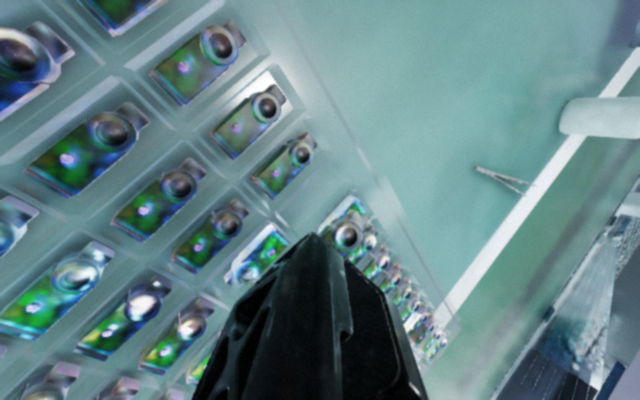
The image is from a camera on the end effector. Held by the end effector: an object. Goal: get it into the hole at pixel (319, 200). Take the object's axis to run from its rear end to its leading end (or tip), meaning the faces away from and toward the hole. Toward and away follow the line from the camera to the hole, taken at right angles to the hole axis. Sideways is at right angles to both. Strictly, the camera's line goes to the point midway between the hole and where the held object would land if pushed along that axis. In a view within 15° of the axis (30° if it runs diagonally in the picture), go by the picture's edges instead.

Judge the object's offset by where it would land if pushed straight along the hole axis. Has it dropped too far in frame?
Yes

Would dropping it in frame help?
No

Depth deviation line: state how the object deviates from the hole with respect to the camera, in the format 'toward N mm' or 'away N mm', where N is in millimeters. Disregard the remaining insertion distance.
toward 1 mm

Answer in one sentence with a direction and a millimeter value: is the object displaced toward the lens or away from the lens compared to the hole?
It is displaced 1 mm toward the lens.

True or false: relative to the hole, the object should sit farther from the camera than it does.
True

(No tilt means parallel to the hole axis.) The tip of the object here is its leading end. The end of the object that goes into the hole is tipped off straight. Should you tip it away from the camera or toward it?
toward

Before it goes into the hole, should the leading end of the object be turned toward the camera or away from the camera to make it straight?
toward

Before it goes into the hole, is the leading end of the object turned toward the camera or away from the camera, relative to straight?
away
